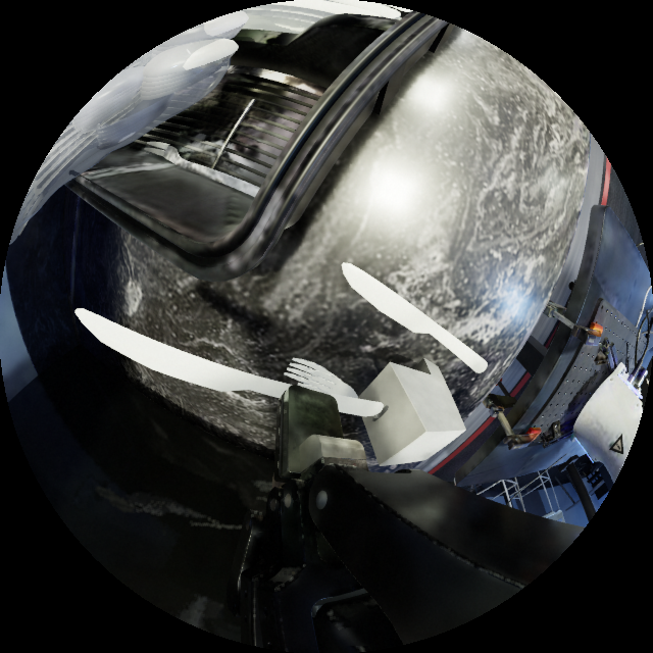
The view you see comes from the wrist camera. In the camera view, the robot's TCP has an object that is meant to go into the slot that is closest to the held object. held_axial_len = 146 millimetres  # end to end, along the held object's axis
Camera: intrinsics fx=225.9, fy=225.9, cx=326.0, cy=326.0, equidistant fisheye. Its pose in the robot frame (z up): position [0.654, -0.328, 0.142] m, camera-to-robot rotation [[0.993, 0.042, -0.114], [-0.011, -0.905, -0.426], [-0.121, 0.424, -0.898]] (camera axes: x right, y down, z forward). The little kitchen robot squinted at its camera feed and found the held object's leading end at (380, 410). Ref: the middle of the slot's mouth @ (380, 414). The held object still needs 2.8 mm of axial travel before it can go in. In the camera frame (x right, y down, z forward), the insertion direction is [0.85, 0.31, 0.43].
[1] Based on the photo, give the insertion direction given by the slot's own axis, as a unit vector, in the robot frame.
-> [0.81, -0.47, -0.35]
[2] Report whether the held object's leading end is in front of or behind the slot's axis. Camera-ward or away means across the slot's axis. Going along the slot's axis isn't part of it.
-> In front
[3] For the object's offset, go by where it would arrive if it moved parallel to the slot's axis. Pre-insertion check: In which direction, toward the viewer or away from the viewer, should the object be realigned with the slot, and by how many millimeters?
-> Away from the viewer, 2.3 mm
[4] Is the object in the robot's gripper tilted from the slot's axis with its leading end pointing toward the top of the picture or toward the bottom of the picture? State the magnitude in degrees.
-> 0°
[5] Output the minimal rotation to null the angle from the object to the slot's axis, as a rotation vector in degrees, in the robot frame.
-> [0, 0, 1]
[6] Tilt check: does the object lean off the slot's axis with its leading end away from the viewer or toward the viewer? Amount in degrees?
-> Away, 1°
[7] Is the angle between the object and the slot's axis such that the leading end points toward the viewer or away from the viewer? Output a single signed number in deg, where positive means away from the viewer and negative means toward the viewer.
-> 1
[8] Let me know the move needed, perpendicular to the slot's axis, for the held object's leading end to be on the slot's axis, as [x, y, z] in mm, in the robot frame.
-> [-1.5, -2.5, -0.1]
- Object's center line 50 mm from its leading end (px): (292, 395)
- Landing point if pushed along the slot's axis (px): (383, 411)
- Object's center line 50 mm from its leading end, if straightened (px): (292, 396)
